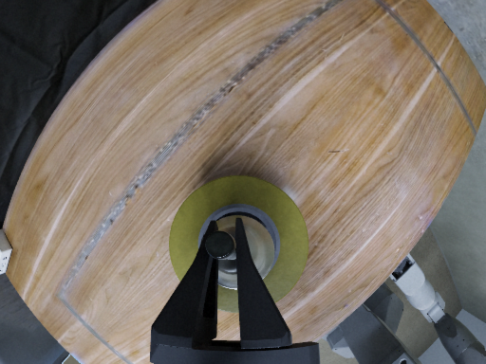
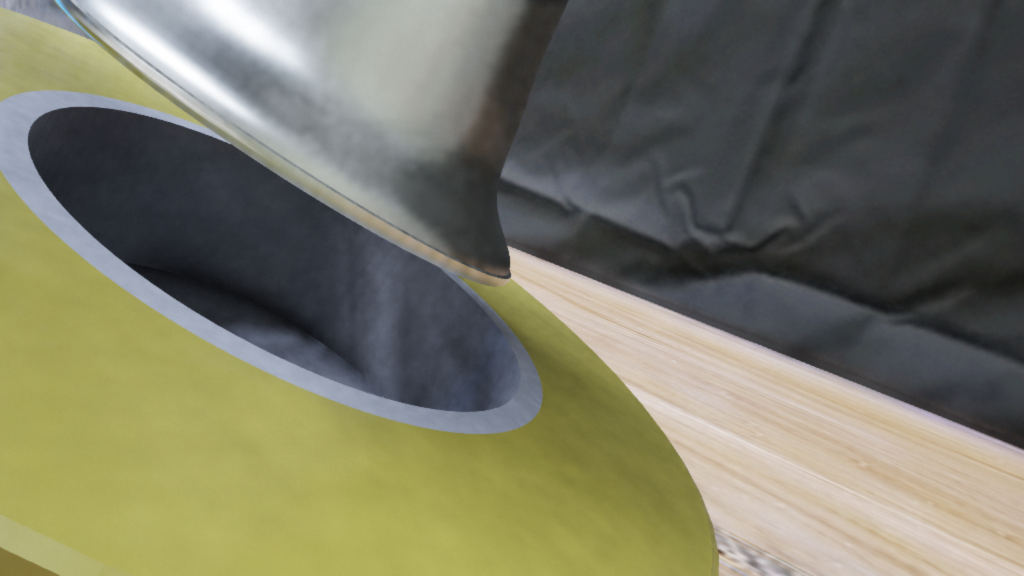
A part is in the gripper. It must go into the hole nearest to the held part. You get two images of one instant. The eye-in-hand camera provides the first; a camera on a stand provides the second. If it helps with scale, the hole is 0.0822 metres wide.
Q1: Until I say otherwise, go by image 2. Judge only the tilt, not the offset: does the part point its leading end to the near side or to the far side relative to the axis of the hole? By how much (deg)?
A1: Near side, 5°
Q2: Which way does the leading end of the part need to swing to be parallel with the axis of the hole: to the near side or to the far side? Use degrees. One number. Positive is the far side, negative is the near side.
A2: 5
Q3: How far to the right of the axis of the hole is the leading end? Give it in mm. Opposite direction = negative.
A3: -8.7
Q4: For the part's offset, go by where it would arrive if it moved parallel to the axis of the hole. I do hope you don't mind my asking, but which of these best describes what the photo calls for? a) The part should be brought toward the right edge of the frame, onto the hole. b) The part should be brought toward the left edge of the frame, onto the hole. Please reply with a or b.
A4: a
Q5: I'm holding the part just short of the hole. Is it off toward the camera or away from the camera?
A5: It's off away from the camera.
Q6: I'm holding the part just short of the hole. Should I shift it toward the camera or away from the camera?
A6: I should shift it toward the camera.
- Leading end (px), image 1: (236, 252)
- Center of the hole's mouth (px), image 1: (239, 244)
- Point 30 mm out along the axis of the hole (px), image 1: (239, 243)
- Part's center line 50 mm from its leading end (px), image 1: (232, 250)
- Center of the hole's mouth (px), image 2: (310, 248)
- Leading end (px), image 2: (304, 146)
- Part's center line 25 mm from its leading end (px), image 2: (392, 12)
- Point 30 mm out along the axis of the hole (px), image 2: (405, 88)
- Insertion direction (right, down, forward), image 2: [-0.55, 0.81, 0.21]
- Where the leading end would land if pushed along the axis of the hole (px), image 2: (264, 217)
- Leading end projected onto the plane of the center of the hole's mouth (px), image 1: (236, 251)
